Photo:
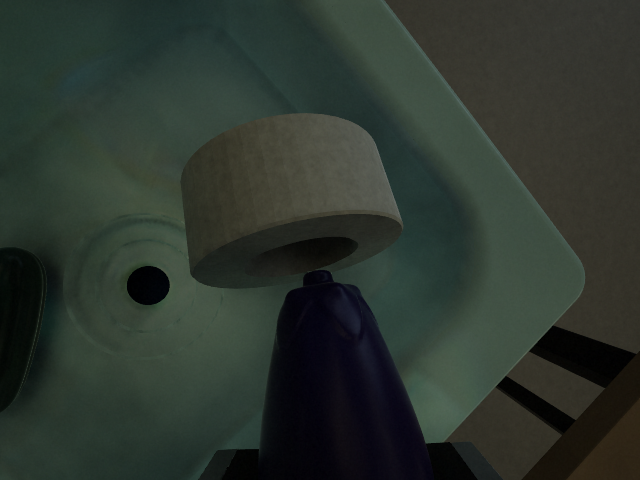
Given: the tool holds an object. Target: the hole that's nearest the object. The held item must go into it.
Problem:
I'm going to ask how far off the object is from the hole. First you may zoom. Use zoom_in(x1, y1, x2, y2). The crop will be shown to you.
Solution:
zoom_in(50, 90, 440, 480)
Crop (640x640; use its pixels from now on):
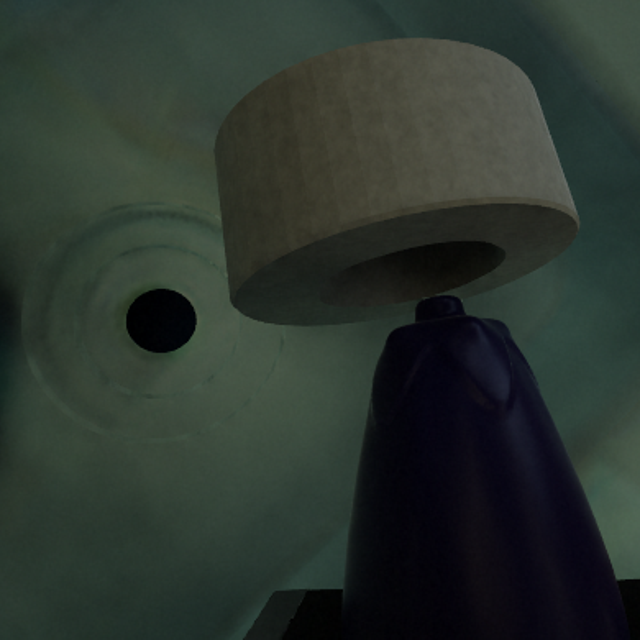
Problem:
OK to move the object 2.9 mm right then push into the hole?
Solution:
Not yet. That move goes the wrong way. Tilt the object's tail end 5° right and 2° closer to the camera, pivoting on its leading end. Shift the object 2.9 mm left. Then push it straight in.
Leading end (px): (437, 297)
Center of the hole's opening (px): (413, 278)
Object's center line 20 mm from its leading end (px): (457, 435)
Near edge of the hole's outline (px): (404, 249)
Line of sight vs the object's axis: 80°
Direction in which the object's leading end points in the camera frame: [-0.14, -0.95, 0.27]
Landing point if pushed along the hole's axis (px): (431, 273)
